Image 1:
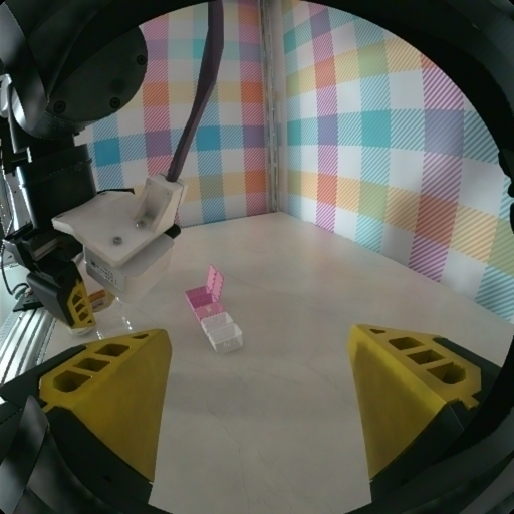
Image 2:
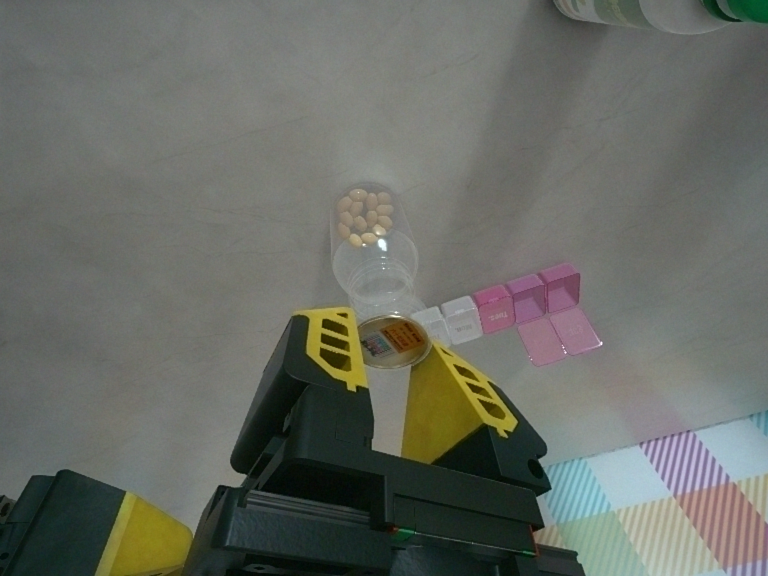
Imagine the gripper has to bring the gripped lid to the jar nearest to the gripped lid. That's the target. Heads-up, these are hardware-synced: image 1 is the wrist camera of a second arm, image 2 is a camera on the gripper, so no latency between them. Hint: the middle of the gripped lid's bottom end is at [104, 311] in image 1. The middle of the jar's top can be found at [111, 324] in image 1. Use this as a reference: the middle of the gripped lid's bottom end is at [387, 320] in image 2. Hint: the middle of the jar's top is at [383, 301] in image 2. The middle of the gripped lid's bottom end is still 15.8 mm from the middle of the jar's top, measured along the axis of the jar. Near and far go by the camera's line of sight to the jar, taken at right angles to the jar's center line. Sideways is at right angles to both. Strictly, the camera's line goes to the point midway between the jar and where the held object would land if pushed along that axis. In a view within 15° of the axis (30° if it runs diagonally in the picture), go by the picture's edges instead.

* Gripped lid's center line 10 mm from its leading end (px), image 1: [101, 303]
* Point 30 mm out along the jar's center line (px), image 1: [101, 299]
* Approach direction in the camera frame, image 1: [0.04, 0.91, 0.41]
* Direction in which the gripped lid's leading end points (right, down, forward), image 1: [0.03, 0.86, 0.51]
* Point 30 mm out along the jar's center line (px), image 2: [392, 345]
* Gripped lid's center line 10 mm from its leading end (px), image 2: [388, 336]
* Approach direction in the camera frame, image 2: [-0.13, -0.64, 0.76]
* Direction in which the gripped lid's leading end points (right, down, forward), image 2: [-0.03, -0.64, 0.77]
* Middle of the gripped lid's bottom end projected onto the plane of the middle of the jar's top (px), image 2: [383, 298]
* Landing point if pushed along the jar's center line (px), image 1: [110, 324]

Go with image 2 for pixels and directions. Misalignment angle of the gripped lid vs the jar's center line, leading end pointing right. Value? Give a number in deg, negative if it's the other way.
6
